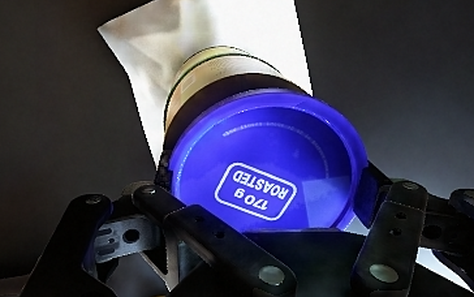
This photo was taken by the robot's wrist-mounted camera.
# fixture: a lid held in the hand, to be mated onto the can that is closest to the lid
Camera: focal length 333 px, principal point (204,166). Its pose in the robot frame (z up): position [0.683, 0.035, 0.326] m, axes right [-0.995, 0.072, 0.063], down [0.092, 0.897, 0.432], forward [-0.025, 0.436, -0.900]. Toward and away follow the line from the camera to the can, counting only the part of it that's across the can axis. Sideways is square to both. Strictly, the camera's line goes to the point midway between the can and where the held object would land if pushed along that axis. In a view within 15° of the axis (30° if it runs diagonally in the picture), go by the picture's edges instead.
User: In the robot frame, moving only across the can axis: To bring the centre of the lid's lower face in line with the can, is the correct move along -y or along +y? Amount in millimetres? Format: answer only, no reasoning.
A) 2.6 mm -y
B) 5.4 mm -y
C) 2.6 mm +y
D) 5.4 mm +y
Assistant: B
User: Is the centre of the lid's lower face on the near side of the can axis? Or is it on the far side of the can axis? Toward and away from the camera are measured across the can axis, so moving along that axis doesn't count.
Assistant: far side
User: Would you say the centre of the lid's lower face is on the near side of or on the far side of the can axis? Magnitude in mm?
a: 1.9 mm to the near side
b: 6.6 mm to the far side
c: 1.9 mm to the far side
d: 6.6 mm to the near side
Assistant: b
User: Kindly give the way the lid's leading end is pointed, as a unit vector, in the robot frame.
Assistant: [-0.04, -0.02, -1.00]
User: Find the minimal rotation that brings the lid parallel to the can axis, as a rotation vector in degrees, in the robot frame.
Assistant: [1, -2, 0]
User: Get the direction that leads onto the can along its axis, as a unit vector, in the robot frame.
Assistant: [0.00, 0.00, -1.00]
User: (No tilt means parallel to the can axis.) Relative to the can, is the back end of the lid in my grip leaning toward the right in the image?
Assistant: No
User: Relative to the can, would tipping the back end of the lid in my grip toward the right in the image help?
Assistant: Yes
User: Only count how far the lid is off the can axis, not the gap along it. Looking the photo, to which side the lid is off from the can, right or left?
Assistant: Right
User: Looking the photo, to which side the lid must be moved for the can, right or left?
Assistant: Left
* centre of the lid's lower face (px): (263,184)
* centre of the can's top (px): (246,158)
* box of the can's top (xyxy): [162, 72, 329, 227]
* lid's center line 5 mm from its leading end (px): (265,189)
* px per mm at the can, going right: 2.1
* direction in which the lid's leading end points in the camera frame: [-0.02, -0.45, 0.89]
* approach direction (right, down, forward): [-0.06, -0.43, 0.90]
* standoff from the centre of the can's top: 17.2 mm
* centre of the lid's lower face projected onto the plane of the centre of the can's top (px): (255,167)
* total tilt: 3°
